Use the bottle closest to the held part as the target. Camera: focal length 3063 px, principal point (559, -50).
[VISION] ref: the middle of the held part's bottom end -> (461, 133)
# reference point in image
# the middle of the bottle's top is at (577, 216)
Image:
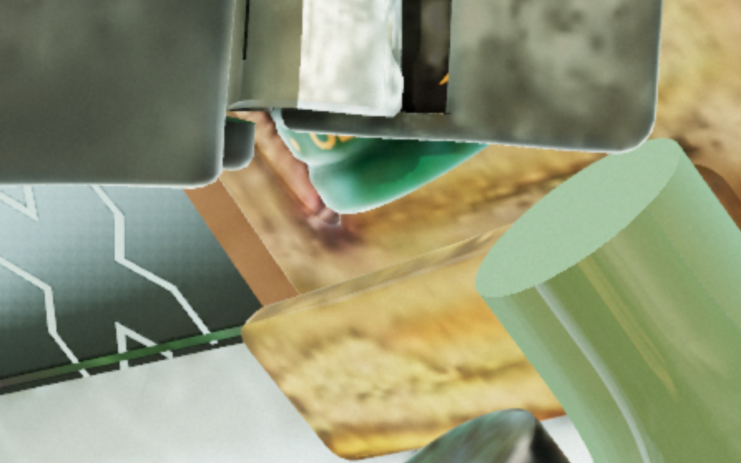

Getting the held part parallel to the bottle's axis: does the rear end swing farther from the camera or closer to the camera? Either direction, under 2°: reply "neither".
closer
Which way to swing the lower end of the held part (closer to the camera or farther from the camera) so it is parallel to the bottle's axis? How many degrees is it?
5° farther
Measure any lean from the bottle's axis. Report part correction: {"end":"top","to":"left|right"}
{"end":"top","to":"left"}
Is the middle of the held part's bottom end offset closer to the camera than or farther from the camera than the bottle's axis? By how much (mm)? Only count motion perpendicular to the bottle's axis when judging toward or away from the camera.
8.0 mm farther
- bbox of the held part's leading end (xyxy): [334, 50, 589, 220]
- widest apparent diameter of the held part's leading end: 302 px
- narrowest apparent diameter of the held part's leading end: 52 px
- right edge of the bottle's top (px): (678, 141)
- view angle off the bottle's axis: 73°
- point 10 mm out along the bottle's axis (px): (520, 139)
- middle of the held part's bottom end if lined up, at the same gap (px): (509, 123)
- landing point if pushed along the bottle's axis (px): (527, 224)
